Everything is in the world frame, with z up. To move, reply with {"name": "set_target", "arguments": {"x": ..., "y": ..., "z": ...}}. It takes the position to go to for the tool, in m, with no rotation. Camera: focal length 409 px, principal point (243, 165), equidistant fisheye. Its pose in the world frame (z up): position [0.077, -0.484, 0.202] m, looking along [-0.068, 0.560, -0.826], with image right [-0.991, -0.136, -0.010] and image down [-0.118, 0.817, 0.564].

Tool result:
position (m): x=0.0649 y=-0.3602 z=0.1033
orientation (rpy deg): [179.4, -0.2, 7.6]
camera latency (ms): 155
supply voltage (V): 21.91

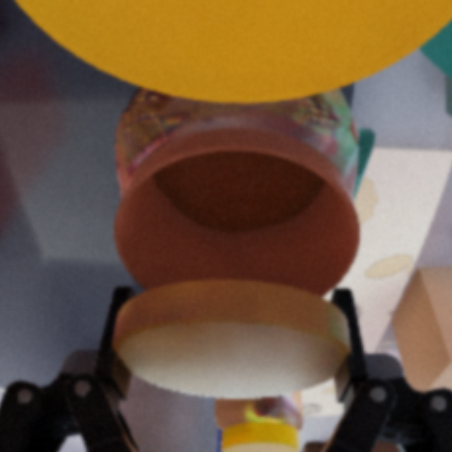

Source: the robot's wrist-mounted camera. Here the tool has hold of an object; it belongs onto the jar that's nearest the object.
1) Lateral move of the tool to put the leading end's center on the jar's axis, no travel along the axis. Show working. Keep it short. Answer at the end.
Now at x=0.0649 y=-0.3602 z=0.1033
Move by x=0.0030 y=-0.0342 z=0.0000
x: 0.0649 + 0.0030 = 0.0679
y: -0.3602 - 0.0342 = -0.3944
z: 0.1033 + 0.0000 = 0.1033
Answer: {"name": "set_target", "arguments": {"x": 0.0679, "y": -0.3944, "z": 0.1033}}
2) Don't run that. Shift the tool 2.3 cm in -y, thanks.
{"name": "set_target", "arguments": {"x": 0.0649, "y": -0.3832, "z": 0.1033}}
